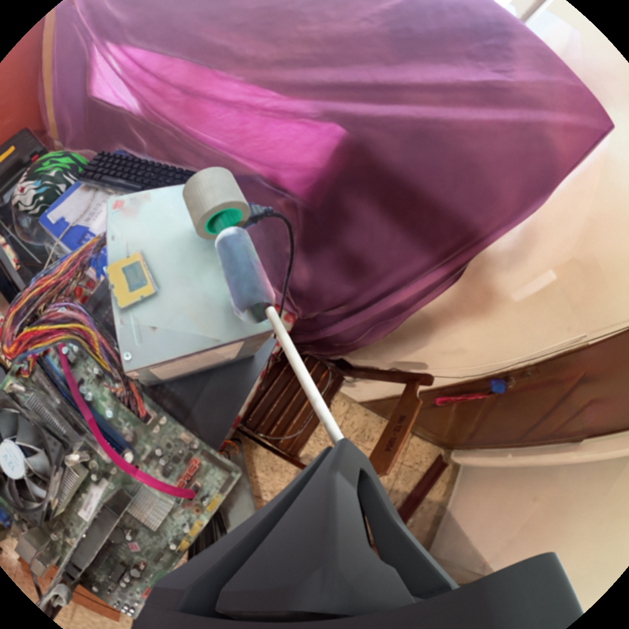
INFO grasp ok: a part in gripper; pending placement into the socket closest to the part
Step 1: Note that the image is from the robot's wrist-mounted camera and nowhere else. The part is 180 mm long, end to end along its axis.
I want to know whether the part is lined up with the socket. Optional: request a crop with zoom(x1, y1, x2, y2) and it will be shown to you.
zoom(140, 180, 300, 340)
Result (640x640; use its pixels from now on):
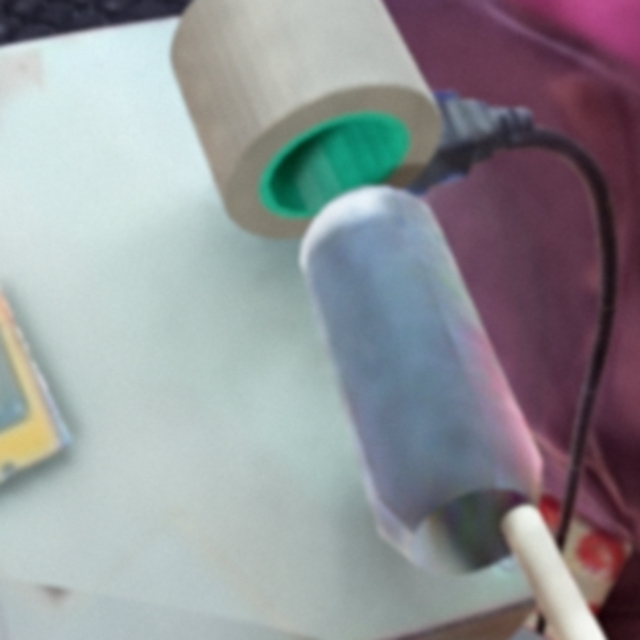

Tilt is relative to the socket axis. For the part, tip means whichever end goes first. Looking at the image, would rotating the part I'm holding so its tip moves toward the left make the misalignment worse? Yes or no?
No

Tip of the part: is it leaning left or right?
Right.

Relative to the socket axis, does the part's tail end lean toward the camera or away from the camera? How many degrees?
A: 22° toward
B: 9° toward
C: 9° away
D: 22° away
A

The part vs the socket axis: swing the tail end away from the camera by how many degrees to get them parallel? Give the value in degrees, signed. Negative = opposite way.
22

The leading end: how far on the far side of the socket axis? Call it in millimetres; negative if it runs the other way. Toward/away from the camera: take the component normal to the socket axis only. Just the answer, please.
-0.5

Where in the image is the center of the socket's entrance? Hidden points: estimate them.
[334, 166]

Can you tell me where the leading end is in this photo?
[363, 230]

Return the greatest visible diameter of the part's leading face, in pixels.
117 px

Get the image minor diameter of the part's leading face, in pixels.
90 px

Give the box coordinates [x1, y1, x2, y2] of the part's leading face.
[306, 181, 420, 276]

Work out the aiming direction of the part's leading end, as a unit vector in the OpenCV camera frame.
[-0.42, -0.75, 0.51]

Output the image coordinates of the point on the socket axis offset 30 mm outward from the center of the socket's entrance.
[403, 312]

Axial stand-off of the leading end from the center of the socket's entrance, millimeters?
13.9 mm

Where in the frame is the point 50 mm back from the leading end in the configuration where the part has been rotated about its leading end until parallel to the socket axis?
[497, 502]

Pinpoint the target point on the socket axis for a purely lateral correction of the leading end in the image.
[365, 231]

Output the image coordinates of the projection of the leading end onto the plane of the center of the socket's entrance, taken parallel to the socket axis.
[333, 165]
